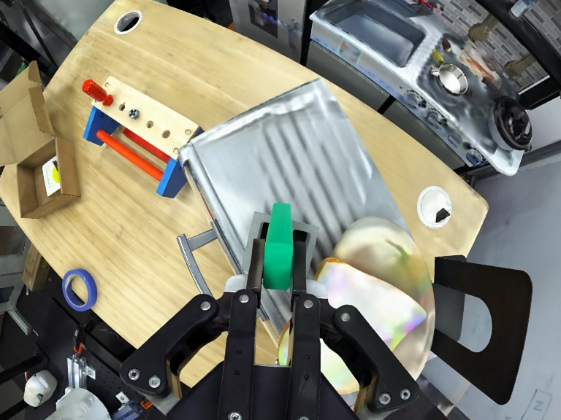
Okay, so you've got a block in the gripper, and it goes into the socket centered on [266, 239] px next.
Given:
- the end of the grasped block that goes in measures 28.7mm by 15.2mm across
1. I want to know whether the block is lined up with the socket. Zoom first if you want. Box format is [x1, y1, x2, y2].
[230, 140, 370, 280]
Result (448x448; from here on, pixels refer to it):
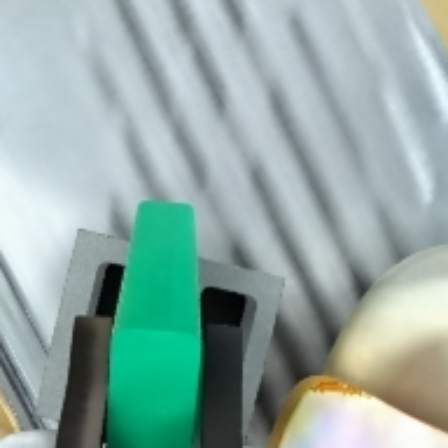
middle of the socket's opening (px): [115, 318]
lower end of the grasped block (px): [162, 254]
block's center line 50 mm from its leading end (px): [157, 323]
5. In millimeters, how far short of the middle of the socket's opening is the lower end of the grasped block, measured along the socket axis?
Unclear from nearly end-on: probably 4 to 29 mm. A look from the side would help.
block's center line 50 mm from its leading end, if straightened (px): [161, 249]
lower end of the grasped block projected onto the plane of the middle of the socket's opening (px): [162, 254]
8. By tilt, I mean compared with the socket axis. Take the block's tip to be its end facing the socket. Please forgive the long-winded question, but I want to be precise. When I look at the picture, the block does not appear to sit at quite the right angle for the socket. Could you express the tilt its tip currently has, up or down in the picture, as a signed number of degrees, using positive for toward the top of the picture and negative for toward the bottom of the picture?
+18°
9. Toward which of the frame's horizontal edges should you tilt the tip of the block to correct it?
Toward the bottom edge
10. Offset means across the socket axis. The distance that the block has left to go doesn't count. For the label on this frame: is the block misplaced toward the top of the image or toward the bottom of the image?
Top
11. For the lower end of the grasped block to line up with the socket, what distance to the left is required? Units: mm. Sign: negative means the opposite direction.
13.0
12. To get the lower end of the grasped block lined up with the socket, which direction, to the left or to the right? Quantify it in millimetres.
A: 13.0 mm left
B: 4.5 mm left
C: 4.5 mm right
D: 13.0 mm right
A
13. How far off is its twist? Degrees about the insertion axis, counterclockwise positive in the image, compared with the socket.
+9
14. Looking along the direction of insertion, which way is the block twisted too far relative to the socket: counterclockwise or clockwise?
counterclockwise
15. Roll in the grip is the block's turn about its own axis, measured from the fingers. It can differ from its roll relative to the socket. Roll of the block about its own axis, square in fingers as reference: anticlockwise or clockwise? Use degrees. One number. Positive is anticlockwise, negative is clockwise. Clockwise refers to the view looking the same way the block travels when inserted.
1
